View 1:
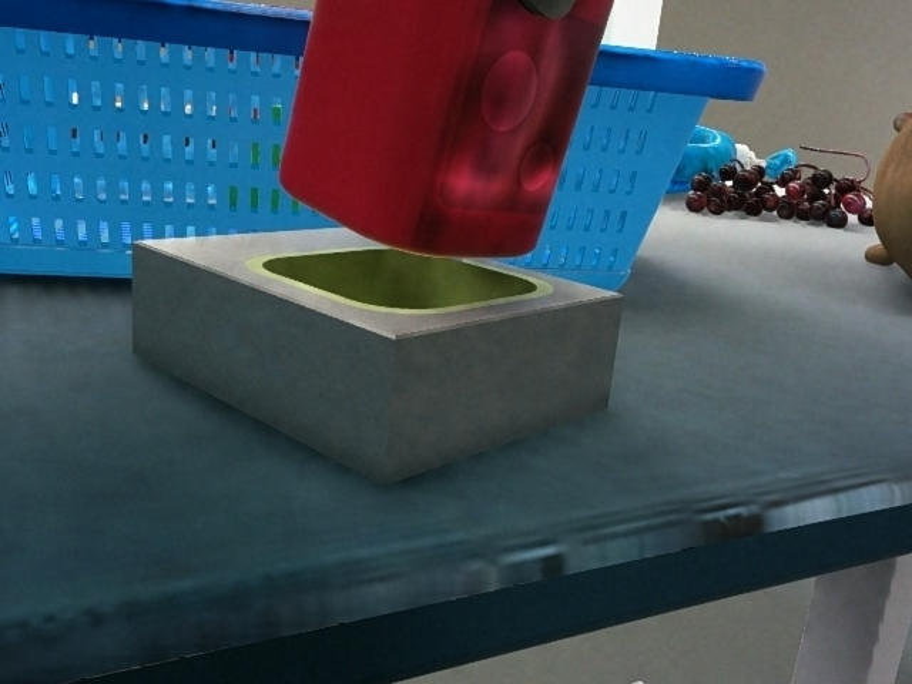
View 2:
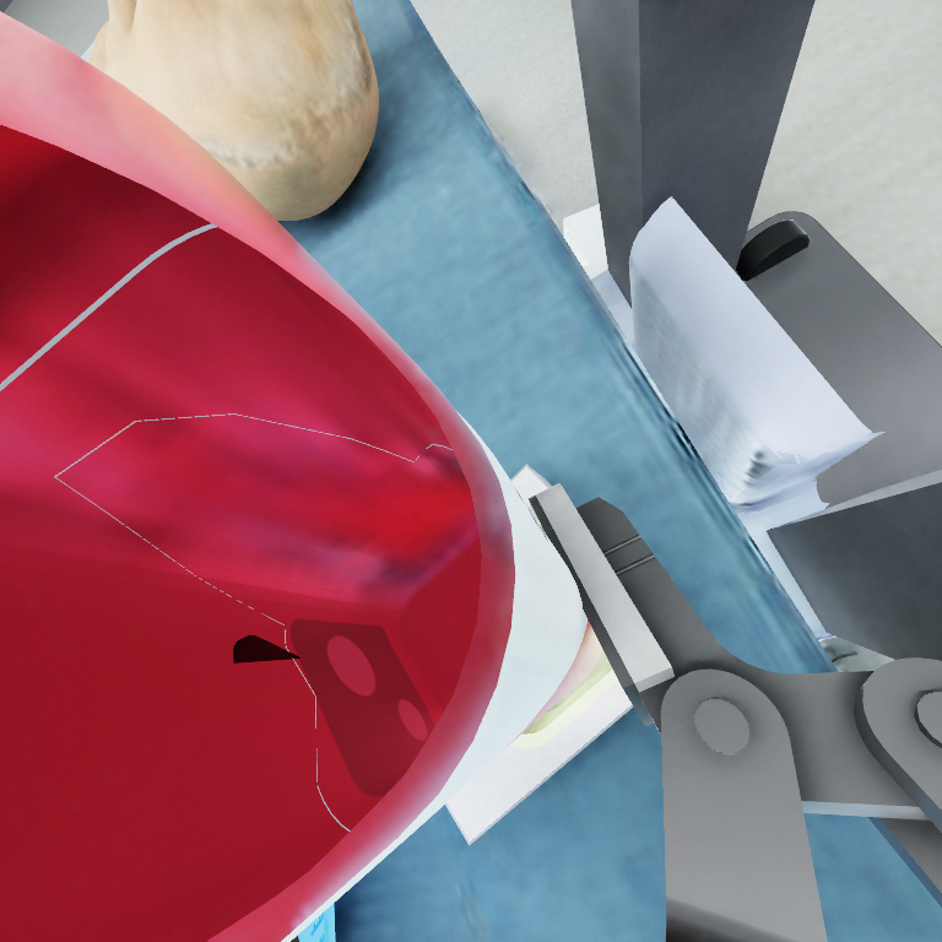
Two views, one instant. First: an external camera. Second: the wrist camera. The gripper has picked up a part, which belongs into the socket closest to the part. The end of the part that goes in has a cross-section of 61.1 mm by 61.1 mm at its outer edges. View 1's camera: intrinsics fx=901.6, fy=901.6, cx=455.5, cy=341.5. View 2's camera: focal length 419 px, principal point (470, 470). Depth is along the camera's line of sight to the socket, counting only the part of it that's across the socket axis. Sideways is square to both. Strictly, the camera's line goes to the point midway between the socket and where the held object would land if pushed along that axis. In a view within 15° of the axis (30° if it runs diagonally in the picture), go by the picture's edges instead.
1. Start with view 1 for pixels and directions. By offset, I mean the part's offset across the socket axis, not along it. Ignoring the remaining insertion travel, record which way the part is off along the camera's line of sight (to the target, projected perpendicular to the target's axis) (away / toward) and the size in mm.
Away, 5.0 mm
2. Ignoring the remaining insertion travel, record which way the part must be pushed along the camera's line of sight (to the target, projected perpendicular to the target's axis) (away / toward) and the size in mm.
Toward, 5.0 mm
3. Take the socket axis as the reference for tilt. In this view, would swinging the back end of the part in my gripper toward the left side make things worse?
No
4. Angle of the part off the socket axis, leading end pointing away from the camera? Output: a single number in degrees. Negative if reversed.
3.5
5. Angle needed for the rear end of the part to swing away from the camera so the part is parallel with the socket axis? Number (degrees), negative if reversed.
3.5
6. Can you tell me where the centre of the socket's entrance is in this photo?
(401, 274)
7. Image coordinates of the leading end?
(406, 224)
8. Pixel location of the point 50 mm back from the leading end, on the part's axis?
(454, 41)
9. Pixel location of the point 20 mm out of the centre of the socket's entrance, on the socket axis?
(406, 202)
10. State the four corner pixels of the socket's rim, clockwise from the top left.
(238, 261), (404, 246), (560, 288), (395, 315)
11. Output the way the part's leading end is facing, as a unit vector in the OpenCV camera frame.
[-0.27, 0.91, 0.32]
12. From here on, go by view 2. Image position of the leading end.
(495, 626)
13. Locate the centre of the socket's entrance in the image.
(519, 624)
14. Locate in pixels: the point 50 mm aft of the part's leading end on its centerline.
(444, 618)
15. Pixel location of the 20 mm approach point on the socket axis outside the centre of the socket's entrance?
(503, 631)
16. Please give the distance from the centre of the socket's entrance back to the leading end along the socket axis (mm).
13.3 mm
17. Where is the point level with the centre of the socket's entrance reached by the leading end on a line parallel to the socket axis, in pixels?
(507, 621)
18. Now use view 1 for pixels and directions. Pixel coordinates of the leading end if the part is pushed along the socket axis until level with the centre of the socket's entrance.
(402, 271)
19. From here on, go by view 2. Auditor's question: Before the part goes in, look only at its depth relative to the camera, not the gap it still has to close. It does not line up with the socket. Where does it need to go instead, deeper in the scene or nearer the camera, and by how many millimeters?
Nearer the camera, 4.4 mm
